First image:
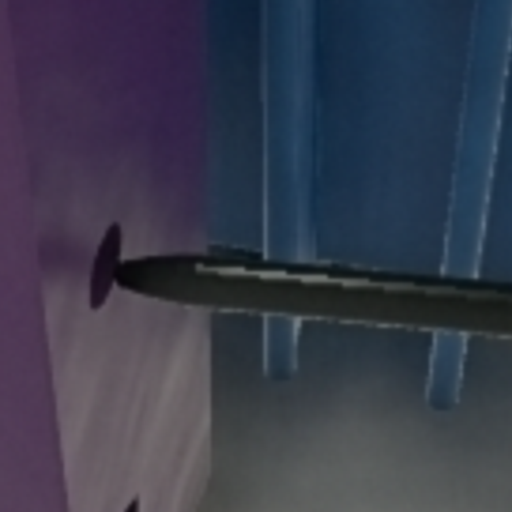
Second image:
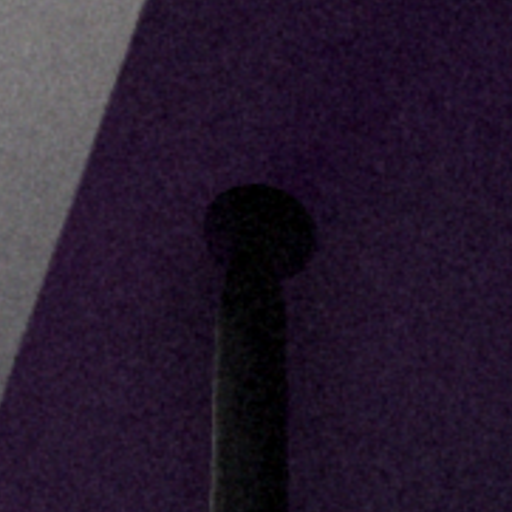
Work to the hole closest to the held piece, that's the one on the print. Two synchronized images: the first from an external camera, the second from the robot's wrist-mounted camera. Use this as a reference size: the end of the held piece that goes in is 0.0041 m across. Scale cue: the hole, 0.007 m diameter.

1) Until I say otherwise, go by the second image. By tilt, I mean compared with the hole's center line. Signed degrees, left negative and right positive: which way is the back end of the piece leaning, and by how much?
+11.9°
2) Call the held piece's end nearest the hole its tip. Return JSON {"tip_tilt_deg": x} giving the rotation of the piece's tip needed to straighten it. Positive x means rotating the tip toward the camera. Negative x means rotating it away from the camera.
{"tip_tilt_deg": -2.2}
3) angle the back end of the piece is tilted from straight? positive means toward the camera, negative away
-2.2°
